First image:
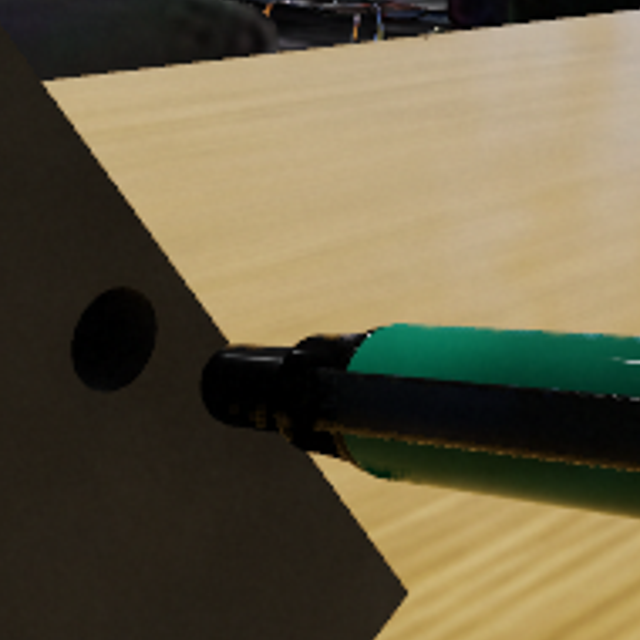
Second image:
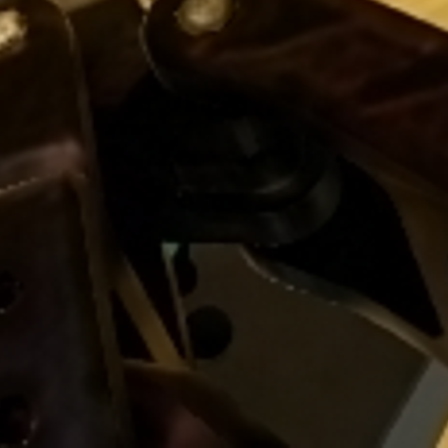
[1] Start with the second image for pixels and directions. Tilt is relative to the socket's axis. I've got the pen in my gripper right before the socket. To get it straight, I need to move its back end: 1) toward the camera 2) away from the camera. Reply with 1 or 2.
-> 2
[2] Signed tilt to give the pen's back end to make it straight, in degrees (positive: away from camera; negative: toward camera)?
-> +12°
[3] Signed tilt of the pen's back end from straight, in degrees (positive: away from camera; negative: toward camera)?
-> -12°
